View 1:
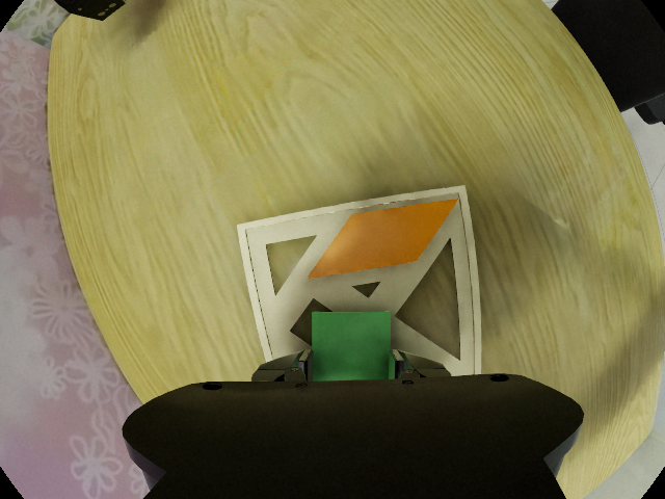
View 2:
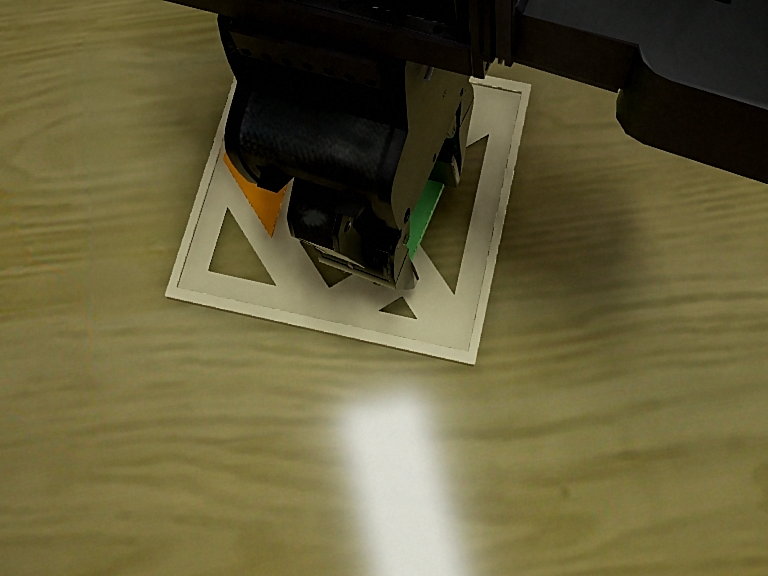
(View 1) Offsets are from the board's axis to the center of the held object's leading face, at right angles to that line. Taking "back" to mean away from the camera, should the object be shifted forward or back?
forward

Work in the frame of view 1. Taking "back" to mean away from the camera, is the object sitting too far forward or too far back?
too far back

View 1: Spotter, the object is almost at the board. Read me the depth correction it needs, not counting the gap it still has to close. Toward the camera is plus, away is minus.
+14.6 mm

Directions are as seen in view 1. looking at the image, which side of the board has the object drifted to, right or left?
left

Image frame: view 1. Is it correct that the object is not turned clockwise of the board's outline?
No

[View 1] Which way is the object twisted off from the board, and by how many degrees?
Clockwise, 9°

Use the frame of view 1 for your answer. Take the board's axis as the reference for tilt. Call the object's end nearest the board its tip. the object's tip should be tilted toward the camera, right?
yes
